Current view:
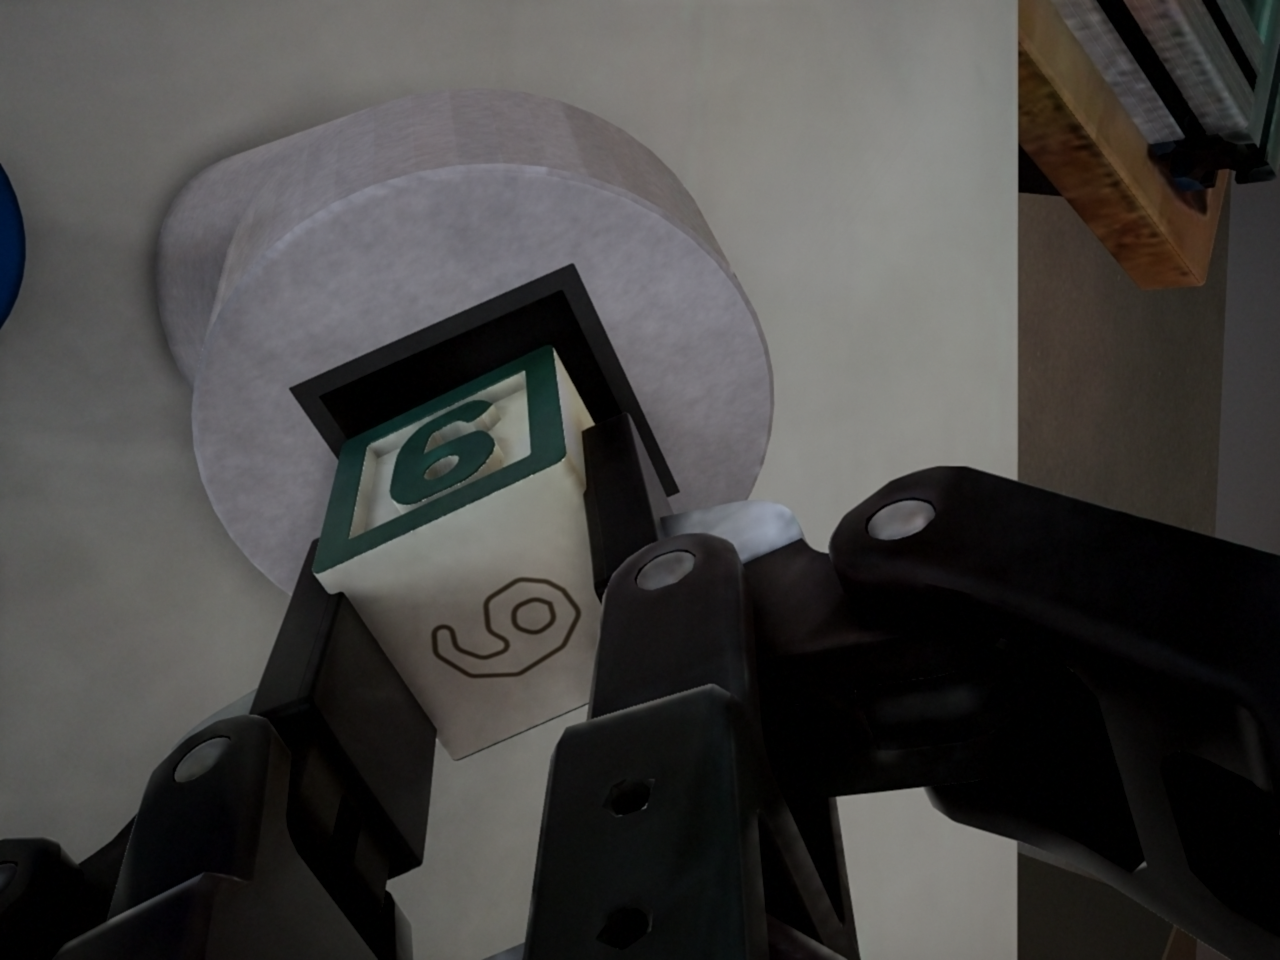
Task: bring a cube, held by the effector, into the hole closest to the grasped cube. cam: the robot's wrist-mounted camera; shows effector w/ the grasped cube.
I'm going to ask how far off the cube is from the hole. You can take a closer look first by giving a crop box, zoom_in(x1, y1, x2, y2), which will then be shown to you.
zoom_in(150, 150, 860, 860)
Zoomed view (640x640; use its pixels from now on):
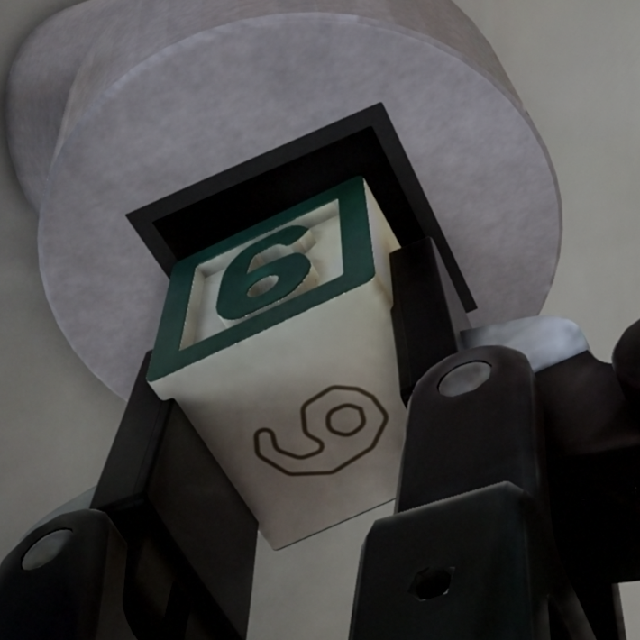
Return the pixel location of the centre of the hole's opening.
[312, 264]
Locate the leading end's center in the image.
[316, 302]
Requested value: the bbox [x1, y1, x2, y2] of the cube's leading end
[171, 173, 451, 417]
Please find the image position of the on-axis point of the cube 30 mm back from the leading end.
[321, 425]
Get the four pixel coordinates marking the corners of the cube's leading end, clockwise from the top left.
[171, 263], [362, 173], [451, 338], [276, 417]
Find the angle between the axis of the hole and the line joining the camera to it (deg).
34°
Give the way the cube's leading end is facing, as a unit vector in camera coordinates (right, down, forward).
[-0.12, -0.49, 0.86]
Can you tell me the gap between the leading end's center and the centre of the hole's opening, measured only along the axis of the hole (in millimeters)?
4 mm
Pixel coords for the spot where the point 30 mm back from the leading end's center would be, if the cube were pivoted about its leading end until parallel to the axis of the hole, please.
[336, 446]
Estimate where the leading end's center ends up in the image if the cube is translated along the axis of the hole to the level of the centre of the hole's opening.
[314, 286]
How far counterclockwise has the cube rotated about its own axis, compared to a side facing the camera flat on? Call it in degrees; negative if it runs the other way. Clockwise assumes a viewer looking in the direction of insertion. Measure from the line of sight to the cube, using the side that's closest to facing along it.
26
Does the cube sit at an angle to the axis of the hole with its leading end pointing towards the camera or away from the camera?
away
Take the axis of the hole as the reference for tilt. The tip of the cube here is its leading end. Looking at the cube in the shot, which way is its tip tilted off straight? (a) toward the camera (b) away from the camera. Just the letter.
b
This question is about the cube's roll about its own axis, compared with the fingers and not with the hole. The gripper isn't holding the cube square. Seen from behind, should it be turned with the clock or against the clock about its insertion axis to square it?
It should be turned with the clock.
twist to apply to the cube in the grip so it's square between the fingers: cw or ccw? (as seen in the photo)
cw
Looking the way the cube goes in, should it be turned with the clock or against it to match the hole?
With it
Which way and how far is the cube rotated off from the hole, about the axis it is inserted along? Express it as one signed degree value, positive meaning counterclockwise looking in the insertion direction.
+2°
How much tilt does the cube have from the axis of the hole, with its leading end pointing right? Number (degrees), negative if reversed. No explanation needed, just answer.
3
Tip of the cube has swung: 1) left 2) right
2
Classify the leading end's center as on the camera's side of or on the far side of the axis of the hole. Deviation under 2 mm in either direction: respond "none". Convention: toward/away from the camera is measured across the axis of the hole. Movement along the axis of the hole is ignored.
far side
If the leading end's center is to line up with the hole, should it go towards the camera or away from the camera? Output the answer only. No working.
towards
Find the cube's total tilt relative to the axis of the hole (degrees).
8°
